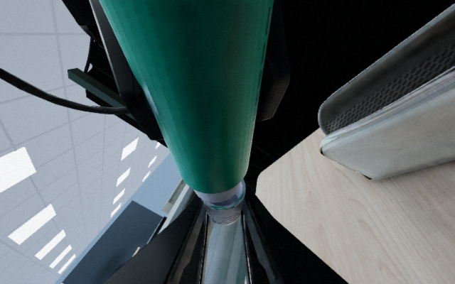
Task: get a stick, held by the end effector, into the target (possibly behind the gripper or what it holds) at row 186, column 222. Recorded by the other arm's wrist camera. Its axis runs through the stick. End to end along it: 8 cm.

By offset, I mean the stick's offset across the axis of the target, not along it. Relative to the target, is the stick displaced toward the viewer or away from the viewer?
Toward the viewer
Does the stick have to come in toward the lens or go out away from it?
out
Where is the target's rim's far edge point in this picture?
(220, 169)
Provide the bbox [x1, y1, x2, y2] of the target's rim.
[202, 169, 242, 206]
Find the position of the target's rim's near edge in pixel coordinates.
(224, 206)
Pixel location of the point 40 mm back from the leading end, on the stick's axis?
(204, 87)
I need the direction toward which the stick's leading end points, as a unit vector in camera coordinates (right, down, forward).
[0.01, 0.67, 0.74]
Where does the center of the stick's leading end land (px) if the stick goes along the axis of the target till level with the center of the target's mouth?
(219, 197)
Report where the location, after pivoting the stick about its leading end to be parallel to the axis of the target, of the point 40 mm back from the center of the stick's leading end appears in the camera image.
(204, 87)
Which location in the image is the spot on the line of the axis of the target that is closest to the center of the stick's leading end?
(220, 165)
